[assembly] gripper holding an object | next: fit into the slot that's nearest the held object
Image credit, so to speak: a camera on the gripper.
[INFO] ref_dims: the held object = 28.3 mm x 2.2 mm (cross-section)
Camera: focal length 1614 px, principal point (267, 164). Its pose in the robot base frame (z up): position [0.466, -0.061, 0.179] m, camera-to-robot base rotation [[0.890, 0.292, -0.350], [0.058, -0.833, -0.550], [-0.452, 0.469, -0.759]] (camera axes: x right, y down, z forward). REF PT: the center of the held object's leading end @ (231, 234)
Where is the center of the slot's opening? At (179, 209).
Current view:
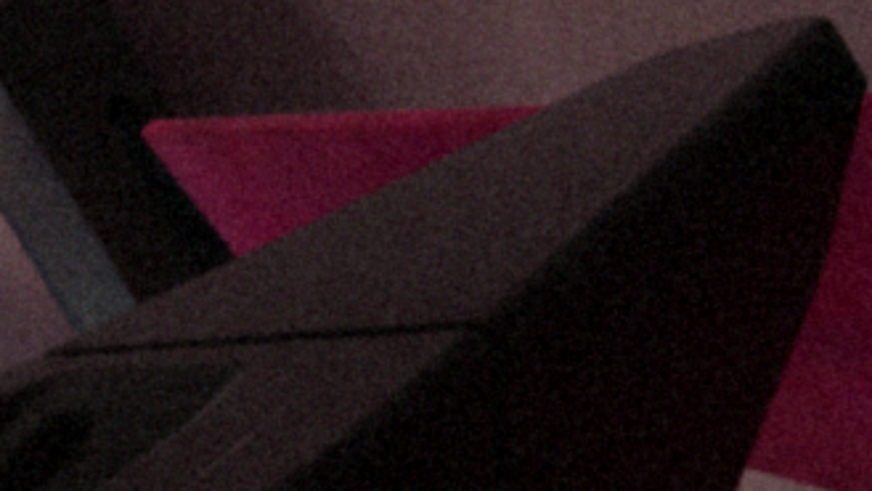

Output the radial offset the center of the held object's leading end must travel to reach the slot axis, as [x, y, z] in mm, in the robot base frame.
[1.9, 0.6, -2.8]
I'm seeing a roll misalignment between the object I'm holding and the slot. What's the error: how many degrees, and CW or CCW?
8° CCW
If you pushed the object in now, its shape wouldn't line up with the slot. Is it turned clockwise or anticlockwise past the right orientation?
It's turned anticlockwise past it.
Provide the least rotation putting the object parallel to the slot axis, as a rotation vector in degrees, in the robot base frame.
[1, 0, 0]
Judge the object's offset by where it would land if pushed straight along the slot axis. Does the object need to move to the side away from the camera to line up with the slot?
Yes
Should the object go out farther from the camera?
Yes
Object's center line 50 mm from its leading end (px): (492, 271)
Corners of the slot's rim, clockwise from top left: (100, 106), (126, 89), (256, 307), (231, 325)
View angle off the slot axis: 20°
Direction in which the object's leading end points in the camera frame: [-0.39, -0.01, 0.92]
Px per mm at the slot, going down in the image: 8.8
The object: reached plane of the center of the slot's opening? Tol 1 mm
No
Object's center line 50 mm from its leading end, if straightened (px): (487, 280)
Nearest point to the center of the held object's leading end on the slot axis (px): (261, 221)
